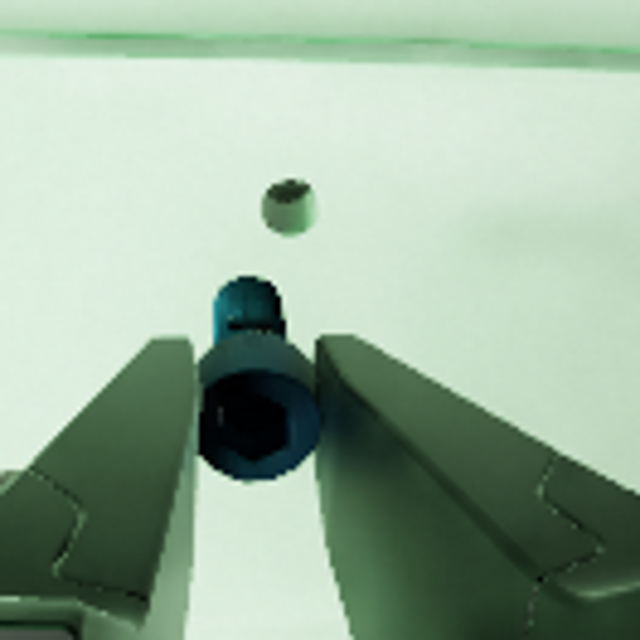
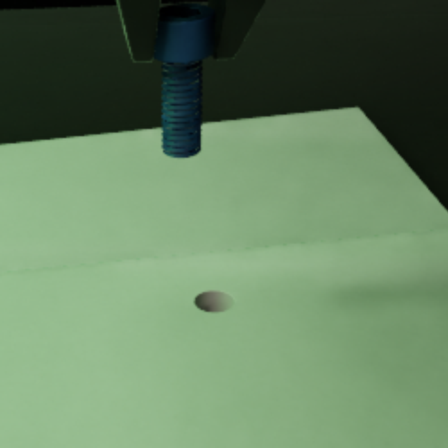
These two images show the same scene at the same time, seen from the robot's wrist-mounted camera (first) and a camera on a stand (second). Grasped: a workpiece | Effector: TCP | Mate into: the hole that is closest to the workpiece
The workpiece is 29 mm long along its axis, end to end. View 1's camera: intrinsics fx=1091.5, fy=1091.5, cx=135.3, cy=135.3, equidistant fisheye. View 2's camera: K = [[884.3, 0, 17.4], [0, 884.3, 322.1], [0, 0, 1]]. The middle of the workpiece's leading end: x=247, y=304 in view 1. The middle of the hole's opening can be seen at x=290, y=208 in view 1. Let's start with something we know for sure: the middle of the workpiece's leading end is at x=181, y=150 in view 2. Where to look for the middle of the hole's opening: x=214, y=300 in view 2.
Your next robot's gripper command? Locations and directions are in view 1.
Move the workpiece 6.9 mm to the right and 3.2 mm away from the viewer. Then push it straight in.
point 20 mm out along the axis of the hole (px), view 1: x=298, y=261
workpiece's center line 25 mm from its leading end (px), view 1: x=252, y=413
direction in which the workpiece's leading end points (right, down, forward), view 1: [0.07, -0.28, 0.96]
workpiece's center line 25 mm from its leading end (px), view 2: x=181, y=31
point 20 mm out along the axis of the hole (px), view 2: x=215, y=226
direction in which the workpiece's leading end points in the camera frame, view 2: [0.10, 0.82, 0.56]
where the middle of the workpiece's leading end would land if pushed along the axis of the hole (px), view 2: x=182, y=298
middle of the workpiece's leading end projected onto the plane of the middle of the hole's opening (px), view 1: x=243, y=192

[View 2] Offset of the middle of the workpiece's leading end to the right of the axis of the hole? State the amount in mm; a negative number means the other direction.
-7.5
